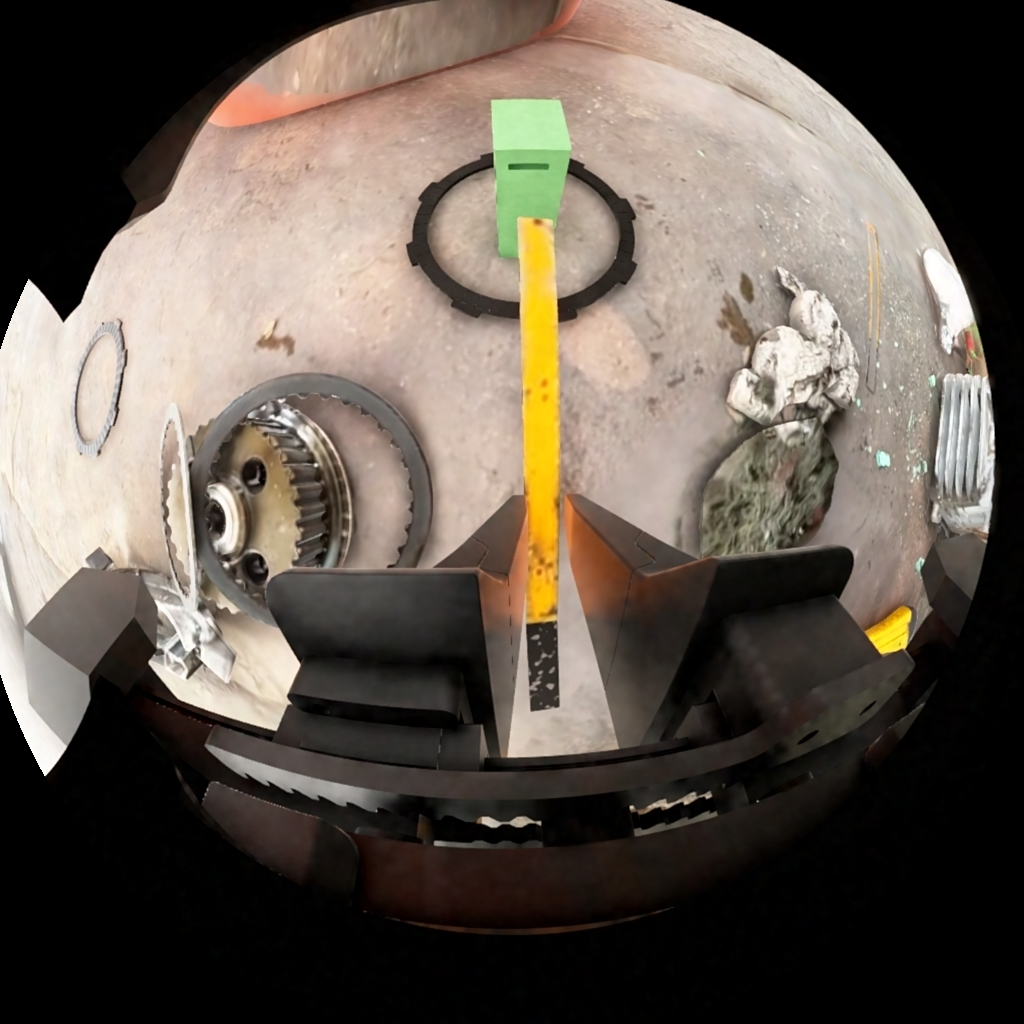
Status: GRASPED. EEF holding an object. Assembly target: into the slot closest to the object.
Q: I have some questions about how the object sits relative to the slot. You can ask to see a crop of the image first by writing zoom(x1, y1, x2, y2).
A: zoom(440, 120, 630, 310)
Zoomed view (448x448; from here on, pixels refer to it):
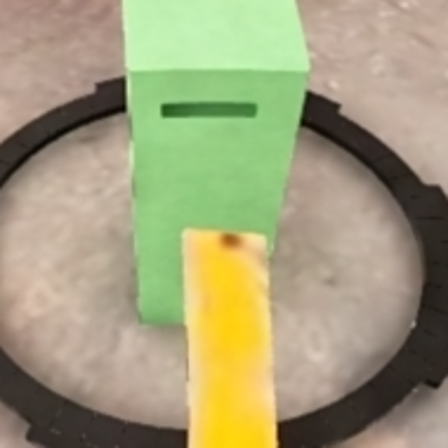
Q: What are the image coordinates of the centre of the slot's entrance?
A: (209,109)
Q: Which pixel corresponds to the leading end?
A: (224,232)
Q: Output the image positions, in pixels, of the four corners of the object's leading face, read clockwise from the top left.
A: (184,227), (265,234), (264,238), (182,231)
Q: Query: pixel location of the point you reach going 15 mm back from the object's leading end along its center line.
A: (229,321)
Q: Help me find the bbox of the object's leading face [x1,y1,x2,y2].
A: [182, 227, 265, 238]
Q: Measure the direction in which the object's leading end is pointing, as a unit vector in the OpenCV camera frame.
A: [-0.03, -0.97, -0.22]
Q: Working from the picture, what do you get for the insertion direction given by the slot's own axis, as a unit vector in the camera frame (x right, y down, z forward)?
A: [-0.06, -0.99, -0.13]
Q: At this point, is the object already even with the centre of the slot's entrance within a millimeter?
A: no
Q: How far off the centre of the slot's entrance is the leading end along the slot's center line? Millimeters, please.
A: 24.2 mm
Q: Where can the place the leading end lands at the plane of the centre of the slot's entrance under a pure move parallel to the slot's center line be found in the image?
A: (211,119)
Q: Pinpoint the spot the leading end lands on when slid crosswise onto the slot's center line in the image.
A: (222,223)
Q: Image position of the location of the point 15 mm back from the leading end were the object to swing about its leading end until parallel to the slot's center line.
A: (233,316)
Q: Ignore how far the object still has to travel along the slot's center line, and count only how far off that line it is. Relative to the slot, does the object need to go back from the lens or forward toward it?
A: Forward toward the lens, 2.4 mm.
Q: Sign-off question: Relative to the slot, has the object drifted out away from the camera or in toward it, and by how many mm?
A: Out away from the camera, 2.4 mm
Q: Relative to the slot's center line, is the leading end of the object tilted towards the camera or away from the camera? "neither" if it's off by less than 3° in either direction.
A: towards
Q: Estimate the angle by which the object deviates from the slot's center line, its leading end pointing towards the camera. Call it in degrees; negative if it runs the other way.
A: 5
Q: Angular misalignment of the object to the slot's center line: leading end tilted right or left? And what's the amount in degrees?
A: 2° right
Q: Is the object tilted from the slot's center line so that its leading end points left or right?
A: right
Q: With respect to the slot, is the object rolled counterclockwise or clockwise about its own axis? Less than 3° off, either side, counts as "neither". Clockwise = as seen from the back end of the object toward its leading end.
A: clockwise
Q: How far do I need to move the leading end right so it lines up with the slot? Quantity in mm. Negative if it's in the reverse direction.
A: -0.2
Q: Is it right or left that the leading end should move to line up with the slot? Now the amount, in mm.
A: 0.2 mm left
